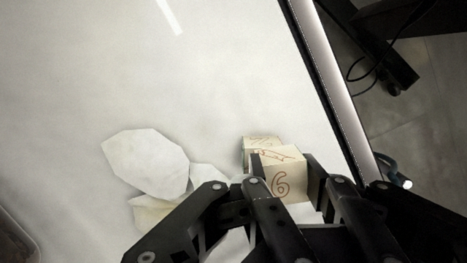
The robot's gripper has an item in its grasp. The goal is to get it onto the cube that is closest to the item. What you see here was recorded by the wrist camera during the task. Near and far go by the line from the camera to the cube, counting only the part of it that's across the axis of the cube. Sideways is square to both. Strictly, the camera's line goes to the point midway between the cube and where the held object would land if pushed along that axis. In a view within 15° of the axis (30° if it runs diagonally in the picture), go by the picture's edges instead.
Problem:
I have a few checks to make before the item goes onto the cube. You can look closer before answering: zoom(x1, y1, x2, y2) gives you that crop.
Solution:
zoom(210, 110, 320, 220)
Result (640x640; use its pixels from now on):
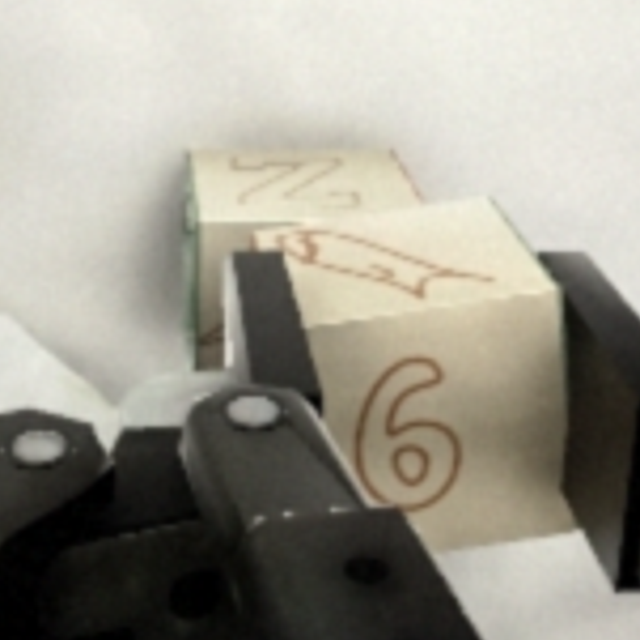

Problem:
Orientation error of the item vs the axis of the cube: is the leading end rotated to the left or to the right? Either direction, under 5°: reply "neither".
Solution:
neither

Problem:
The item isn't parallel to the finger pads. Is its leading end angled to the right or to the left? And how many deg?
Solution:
0°

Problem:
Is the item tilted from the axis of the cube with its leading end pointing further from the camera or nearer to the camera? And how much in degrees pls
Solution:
0°

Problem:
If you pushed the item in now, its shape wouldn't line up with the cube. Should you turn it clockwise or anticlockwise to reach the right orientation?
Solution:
Turn it clockwise.

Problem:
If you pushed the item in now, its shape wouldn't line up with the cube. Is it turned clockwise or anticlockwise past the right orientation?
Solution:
It's turned anticlockwise past it.

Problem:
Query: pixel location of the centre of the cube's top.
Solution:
(311, 327)

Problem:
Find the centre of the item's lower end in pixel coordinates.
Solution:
(381, 320)

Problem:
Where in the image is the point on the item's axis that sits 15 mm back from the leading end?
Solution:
(404, 373)

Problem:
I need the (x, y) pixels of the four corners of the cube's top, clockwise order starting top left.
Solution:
(194, 218), (437, 218), (423, 430), (191, 431)

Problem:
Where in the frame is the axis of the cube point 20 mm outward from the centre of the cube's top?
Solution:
(333, 400)

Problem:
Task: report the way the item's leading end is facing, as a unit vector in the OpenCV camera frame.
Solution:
[-0.01, -0.28, 0.96]

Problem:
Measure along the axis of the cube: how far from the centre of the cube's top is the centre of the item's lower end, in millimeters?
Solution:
1.7 mm

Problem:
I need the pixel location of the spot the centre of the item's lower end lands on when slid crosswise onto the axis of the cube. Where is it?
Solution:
(313, 332)

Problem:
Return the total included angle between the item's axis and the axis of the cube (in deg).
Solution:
0°
